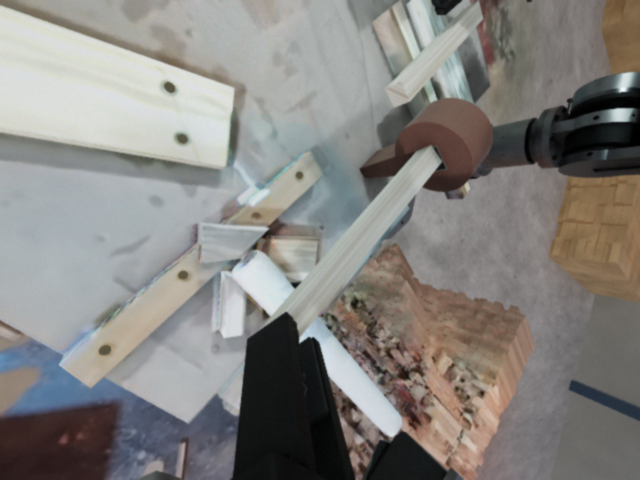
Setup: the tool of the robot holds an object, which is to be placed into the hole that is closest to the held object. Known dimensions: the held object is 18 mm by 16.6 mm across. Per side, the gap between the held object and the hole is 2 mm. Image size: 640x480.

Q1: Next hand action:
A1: Roll the object 10° clockwise, as seen from its back end. Shift the object 3 mm right and 3 mm away from the camera. Then guide it straight in.
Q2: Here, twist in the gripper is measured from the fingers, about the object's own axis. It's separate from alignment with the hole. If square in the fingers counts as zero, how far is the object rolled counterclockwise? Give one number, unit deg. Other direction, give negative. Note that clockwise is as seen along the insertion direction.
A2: 11
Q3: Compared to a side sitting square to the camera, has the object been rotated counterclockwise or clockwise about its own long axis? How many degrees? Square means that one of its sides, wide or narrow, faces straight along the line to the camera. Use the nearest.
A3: 23° clockwise
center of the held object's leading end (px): [429, 156]
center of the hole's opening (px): [430, 160]
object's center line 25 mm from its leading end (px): [414, 174]
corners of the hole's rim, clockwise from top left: [415, 151], [436, 146], [445, 168], [425, 172]
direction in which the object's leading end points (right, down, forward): [0.64, -0.70, 0.33]
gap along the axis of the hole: 0 mm
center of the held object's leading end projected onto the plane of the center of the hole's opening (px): [429, 156]
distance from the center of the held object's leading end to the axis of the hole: 4 mm
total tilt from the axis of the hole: 0°
